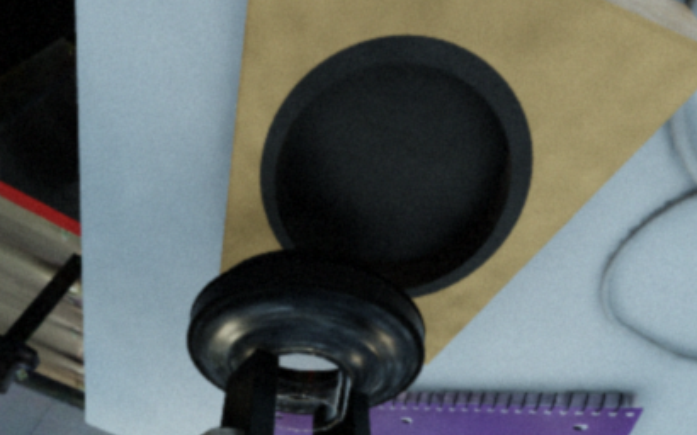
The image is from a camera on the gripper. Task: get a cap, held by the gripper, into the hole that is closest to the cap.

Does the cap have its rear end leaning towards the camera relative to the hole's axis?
No
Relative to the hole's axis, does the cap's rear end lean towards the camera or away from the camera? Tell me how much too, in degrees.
4 degrees away
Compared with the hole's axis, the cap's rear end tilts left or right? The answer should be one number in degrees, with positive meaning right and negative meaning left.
+10
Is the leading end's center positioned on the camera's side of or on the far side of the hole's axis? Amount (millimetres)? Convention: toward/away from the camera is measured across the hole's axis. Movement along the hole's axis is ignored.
25 mm to the far side
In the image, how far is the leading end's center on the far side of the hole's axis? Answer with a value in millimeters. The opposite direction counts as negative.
+25
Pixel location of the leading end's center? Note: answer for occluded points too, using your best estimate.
[306, 328]
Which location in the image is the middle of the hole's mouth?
[382, 203]
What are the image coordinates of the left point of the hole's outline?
[274, 176]
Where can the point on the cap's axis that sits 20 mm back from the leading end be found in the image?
[302, 377]
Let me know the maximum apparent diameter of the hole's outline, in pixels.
241
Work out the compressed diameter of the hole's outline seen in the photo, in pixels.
223
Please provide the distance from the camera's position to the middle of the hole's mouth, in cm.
15.7 cm
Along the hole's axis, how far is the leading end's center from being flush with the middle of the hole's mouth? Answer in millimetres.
43 mm
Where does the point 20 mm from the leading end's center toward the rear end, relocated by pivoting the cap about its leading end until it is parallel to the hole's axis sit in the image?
[292, 373]
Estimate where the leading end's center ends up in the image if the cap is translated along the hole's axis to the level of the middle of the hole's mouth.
[330, 251]
